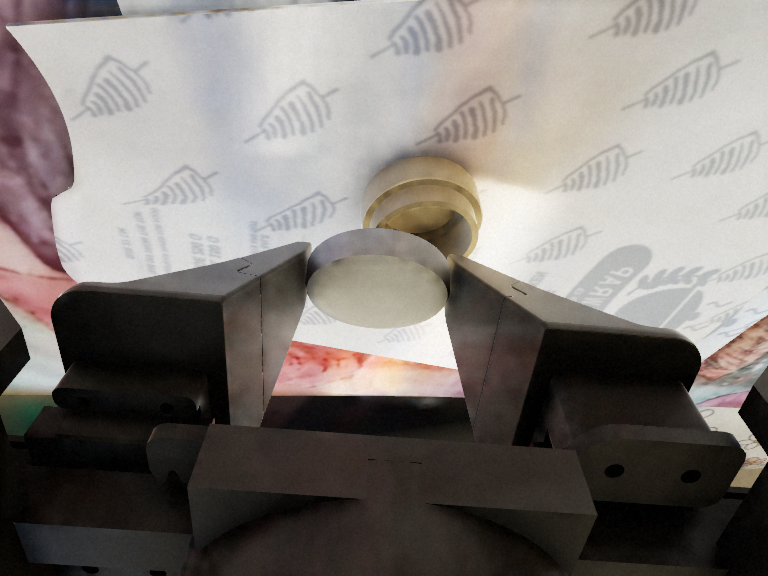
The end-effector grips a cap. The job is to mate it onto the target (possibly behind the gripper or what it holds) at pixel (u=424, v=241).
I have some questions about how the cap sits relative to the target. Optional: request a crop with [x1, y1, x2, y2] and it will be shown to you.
[190, 20, 600, 430]
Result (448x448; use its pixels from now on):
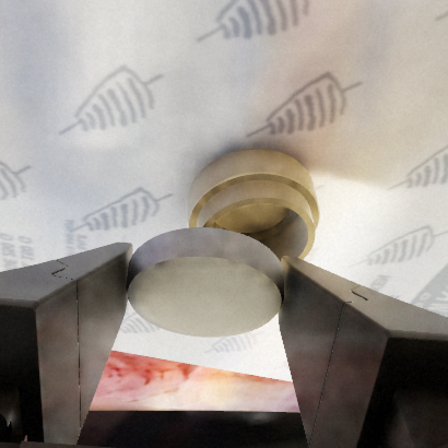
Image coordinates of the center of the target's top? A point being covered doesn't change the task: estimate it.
x=256, y=241
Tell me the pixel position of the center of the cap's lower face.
x=206, y=273
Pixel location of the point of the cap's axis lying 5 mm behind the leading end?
x=205, y=290
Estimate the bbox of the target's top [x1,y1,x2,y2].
[197, 197, 315, 280]
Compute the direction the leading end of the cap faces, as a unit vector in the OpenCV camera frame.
[0.05, -0.85, 0.53]
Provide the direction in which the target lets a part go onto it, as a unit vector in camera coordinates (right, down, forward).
[-0.07, -0.77, 0.63]
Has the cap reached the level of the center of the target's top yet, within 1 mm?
no
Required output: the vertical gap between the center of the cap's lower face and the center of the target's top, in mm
18.9 mm
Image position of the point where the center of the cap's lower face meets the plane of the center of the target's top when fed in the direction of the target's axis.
x=201, y=222
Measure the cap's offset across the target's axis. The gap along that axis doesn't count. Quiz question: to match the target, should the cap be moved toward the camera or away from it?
Away from it
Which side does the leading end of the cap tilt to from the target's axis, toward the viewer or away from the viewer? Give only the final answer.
toward
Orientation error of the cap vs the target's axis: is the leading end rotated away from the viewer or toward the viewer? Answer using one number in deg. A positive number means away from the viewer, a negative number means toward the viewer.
-7
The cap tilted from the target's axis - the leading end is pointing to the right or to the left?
right
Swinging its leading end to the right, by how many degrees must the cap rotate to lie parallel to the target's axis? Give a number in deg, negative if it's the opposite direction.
-7
